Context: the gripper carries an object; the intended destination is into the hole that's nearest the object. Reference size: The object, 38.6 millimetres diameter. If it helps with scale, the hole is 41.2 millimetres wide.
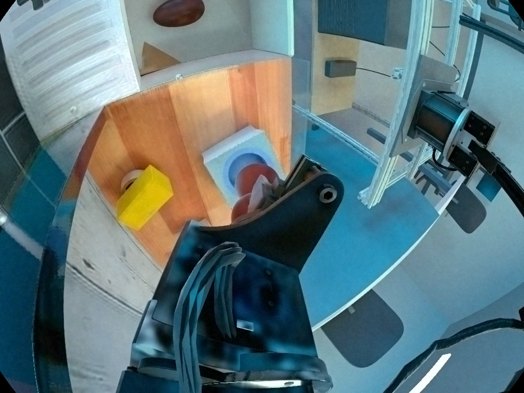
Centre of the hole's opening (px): (248, 173)
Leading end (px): (257, 185)
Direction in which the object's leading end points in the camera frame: [0.00, -0.40, 0.91]

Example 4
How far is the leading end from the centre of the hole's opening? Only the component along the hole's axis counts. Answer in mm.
Unclear from this far: about 17 to 39 mm. A closer look would help.
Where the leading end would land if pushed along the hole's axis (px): (249, 175)

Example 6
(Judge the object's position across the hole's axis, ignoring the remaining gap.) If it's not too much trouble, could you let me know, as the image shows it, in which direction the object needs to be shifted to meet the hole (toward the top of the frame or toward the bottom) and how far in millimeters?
Toward the top of the frame, 1.7 mm

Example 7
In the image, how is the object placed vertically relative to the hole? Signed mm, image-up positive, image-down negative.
-1.7 mm

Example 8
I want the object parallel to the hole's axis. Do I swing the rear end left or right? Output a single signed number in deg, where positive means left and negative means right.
-15

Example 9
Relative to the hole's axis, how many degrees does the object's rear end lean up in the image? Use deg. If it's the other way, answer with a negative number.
-4

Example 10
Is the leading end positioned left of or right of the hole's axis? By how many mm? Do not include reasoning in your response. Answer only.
Right, 0.2 mm
